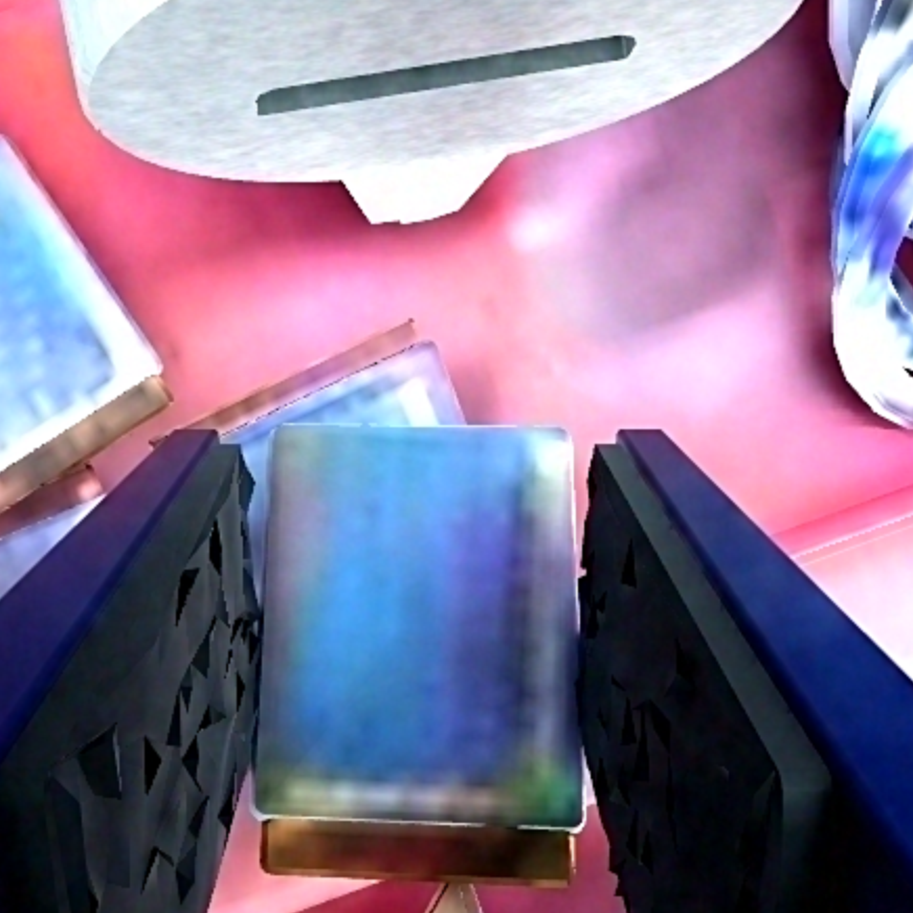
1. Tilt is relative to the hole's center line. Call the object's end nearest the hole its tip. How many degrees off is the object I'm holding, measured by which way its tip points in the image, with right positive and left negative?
8.2°

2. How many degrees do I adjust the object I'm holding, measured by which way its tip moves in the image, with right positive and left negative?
-8.2°

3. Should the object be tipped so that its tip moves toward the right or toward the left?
Its tip should move toward the left.

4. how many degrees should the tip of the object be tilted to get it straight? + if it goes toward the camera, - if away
+21.3°

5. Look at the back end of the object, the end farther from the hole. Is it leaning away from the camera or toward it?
Toward it

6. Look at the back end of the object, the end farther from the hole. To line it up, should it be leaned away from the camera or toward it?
Away

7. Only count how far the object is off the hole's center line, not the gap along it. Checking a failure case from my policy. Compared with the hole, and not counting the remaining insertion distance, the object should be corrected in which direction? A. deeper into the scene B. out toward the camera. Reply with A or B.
B

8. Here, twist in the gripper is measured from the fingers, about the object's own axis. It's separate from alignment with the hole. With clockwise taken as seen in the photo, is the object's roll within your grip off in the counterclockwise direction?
No

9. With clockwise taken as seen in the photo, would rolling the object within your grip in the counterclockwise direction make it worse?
No

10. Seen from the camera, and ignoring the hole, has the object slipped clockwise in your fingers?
Yes

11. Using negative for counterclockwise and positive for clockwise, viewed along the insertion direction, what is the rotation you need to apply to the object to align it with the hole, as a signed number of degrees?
-5.4°

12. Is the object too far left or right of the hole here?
left

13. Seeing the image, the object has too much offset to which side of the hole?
The left
